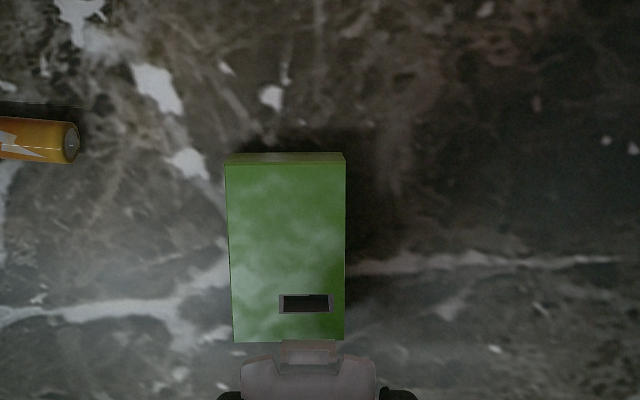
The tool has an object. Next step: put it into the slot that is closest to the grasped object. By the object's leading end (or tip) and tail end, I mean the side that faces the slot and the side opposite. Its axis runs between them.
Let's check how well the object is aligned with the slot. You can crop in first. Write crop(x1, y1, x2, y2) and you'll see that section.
crop(240, 220, 410, 390)
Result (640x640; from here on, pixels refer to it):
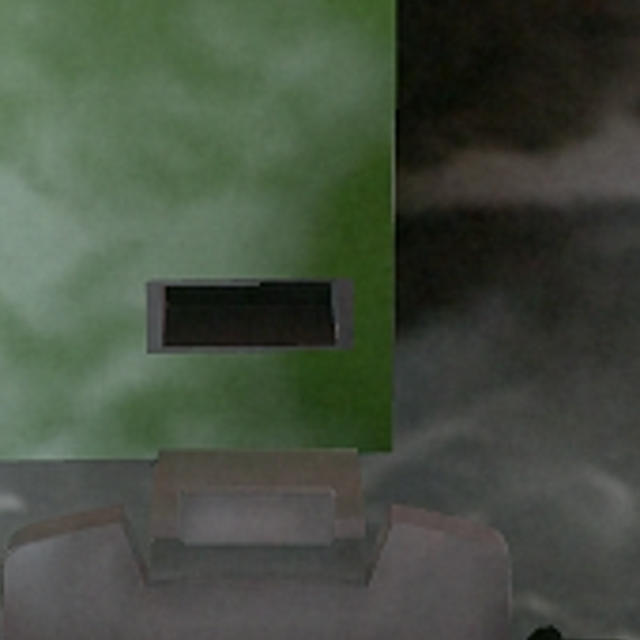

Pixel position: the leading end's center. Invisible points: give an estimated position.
(258, 458)

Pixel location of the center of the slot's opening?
(249, 315)

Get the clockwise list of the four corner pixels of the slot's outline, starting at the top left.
(161, 285), (336, 282), (336, 345), (162, 348)

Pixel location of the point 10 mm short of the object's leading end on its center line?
(256, 562)

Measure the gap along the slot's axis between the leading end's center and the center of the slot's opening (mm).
23

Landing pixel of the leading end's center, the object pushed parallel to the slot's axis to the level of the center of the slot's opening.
(255, 275)

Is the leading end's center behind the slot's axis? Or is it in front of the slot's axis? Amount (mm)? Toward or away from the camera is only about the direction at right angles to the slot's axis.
3 mm in front

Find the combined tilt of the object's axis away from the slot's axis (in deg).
1
